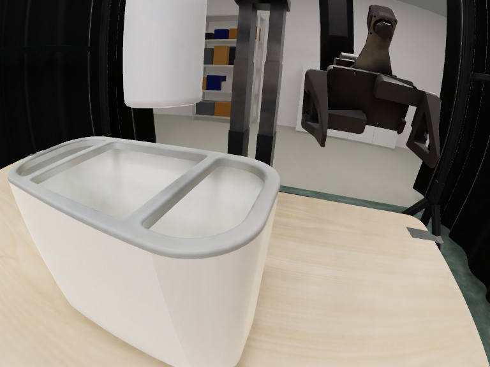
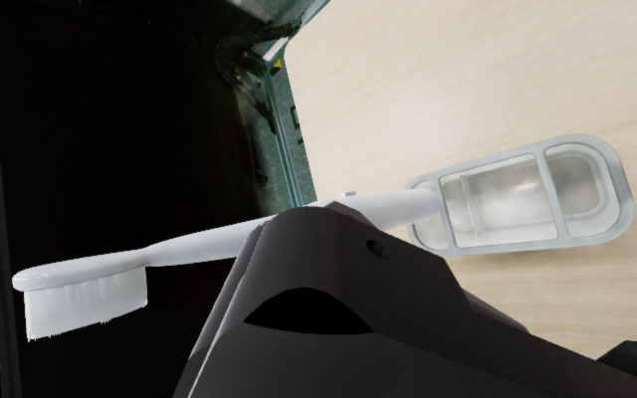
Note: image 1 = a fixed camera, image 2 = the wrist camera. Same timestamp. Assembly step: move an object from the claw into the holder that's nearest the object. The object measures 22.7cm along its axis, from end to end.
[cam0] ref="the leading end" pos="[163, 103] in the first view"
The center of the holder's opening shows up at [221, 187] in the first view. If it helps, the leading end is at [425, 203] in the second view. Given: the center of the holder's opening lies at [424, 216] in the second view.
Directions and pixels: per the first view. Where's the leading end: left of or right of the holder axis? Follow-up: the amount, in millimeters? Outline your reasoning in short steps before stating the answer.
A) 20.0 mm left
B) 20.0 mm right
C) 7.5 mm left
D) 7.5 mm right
Leading end at [163, 103], holder at [221, 187]
Gap along the axis ≈ 31.6 mm
Pushed straight in, it lands at [167, 192]
Its miss has a component of 54.5 px left
Scale that way ≈ 2.72 px/mm
Offset = 54.5 / 2.72 = 20.0 mm
Answer: A
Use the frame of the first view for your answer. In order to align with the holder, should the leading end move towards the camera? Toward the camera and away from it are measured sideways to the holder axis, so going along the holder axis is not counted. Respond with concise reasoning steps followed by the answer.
The first view: leading end at [163, 103], holder at [221, 187]
The second view: leading end at [425, 203], holder at [424, 216]
Let g be the gap along the axis, d the offset away from the first view's camera, and s the offset to the right in the first view
s ≈ -20.0 mm
In the first view it looks 25.6 mm out along the axis: 0.89 g + 0.45 d + 0.06 s = 25.6
In the second view it looks -10.3 mm across the axis (down is positive): 0.93 d + 0.37 s = -10.3
Solving: g = 31.7 mm, d = -3.1 mm
Answer: No
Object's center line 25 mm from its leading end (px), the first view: [164, 25]
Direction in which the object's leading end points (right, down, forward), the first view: [-0.06, 0.90, 0.44]
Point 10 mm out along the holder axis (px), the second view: [420, 218]
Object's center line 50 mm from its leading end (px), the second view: [397, 208]
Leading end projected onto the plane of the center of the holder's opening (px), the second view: [438, 200]
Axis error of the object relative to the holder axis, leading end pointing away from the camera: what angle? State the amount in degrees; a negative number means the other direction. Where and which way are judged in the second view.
0
